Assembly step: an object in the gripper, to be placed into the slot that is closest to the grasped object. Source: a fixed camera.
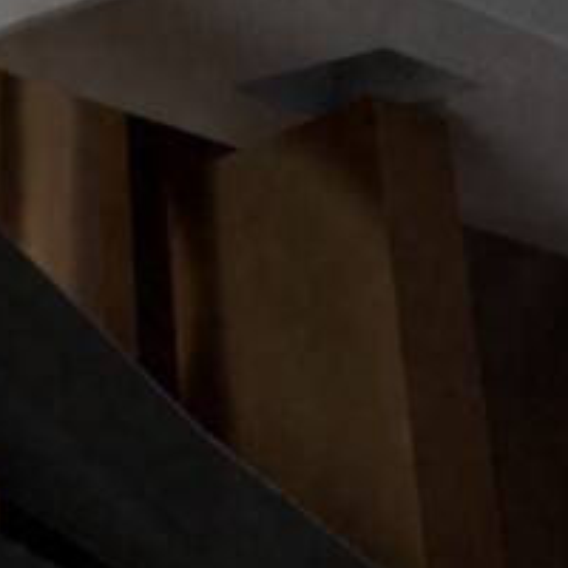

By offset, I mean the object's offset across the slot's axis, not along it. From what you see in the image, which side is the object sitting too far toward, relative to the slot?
The left
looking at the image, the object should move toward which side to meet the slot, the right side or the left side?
the right side
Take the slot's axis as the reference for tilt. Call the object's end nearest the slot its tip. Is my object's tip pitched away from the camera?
Yes.
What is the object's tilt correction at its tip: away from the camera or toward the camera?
The tip needs 7° toward the camera.
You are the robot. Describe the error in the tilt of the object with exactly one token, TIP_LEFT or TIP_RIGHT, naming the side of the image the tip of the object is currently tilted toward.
TIP_LEFT
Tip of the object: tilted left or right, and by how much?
Left by 16°
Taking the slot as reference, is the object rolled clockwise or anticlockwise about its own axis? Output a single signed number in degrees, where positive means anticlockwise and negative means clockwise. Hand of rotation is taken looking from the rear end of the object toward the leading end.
-14
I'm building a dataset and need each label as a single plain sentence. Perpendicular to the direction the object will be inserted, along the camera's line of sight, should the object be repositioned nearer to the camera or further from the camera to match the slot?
It should be repositioned nearer to the camera.
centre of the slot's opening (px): (352, 87)
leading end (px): (304, 150)
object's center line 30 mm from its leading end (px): (334, 452)
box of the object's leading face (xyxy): [165, 93, 446, 201]
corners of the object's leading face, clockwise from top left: (165, 181), (371, 93), (446, 118), (244, 201)
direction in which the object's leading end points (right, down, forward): [-0.15, -0.88, 0.45]
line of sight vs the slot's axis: 74°
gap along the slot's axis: 6.1 mm
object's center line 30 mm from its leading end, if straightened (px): (244, 456)
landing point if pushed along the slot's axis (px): (315, 92)
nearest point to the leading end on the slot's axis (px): (341, 146)
